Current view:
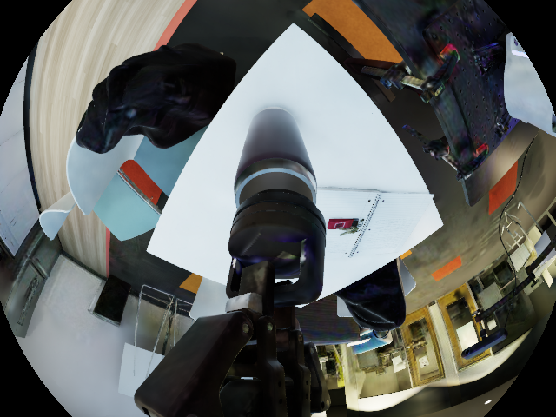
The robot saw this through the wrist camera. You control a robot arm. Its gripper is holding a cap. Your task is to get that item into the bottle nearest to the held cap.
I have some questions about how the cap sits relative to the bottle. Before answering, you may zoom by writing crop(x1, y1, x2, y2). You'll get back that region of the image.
crop(220, 110, 370, 260)
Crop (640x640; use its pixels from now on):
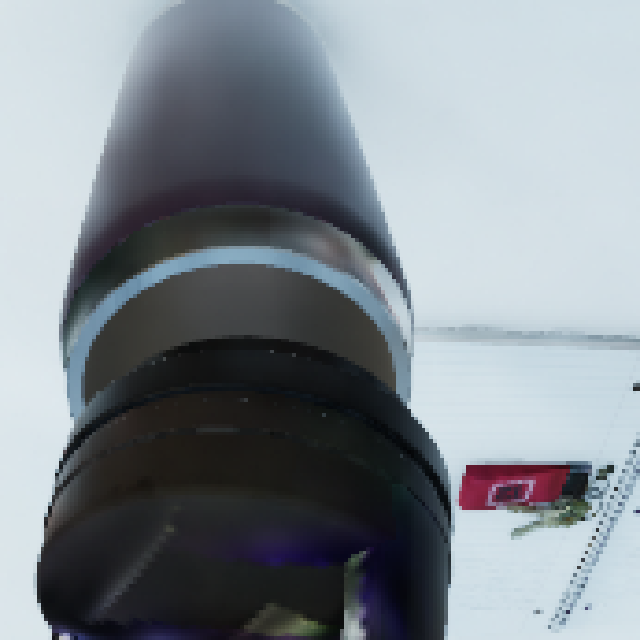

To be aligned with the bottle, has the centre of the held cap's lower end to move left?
yes

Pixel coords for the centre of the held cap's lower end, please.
(258, 472)

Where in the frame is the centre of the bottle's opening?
(239, 398)

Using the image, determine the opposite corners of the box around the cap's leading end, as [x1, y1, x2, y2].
[92, 336, 429, 574]

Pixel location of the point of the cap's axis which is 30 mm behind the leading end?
(241, 593)

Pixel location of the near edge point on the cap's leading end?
(252, 336)

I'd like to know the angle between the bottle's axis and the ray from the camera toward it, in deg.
40 degrees

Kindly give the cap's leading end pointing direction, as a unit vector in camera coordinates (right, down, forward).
[0.11, -0.69, 0.72]

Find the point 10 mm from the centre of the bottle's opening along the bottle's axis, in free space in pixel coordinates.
(240, 428)

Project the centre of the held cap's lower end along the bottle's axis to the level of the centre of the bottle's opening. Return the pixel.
(254, 399)

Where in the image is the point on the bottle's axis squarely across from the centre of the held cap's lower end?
(241, 470)
